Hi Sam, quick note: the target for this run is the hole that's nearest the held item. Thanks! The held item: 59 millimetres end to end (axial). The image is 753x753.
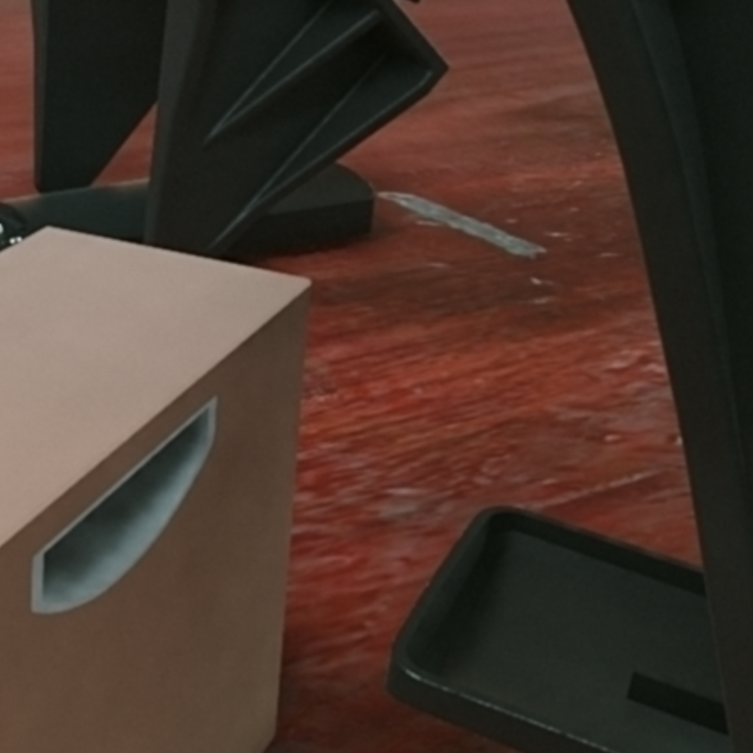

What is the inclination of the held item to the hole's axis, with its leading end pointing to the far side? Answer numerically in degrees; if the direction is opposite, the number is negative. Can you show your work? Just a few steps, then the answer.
Leading end at [428, 604]
20 mm back along its center line: [641, 682]
If it were straight, that would be at [645, 664]
The difference has a component of 0.8 px to the far side
At about 0.99 px/mm, that's 0.8 / 0.99 = 0.8 mm
Its tail end leans asin(0.8 / 20) = 2° that way, so its leading end points to the near side
Answer: -2

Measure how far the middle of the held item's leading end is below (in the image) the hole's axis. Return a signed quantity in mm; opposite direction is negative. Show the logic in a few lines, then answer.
Leading end at [428, 604], hole at [131, 518]
Gap along the axis ≈ 31.3 mm
Pushed straight in, it lands at [132, 522]
Its miss has a component of 3.0 px toward the bottom of the picture
Scale that way ≈ 9.87 px/mm
Offset = 3.0 / 9.87 = 0.3 mm
Answer: +0.3

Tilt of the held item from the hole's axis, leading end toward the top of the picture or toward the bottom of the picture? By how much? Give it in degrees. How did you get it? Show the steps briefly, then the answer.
Leading end at [428, 604]
20 mm back along its center line: [641, 682]
If it were straight, that would be at [645, 664]
The difference has a component of 18.2 px toward the bottom of the picture
At about 11.32 px/mm, that's 18.2 / 11.32 = 1.6 mm
Its tail end leans asin(1.6 / 20) = 5° that way, so its leading end points toward the top of the picture
Answer: up, 5 degrees

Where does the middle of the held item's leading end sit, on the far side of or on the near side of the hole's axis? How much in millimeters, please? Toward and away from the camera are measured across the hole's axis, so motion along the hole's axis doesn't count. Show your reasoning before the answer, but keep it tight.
Leading end at [428, 604], hole at [131, 518]
Gap along the axis ≈ 31.3 mm
Pushed straight in, it lands at [132, 522]
Its miss has a component of 1.7 px to the far side
Scale that way ≈ 3.53 px/mm
Offset = 1.7 / 3.53 = 0.5 mm
Answer: far side, 0.5 mm
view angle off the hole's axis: 69 degrees
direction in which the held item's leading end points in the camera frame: [-0.88, -0.24, 0.42]
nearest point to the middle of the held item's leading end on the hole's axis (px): [428, 601]
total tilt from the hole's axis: 5 degrees
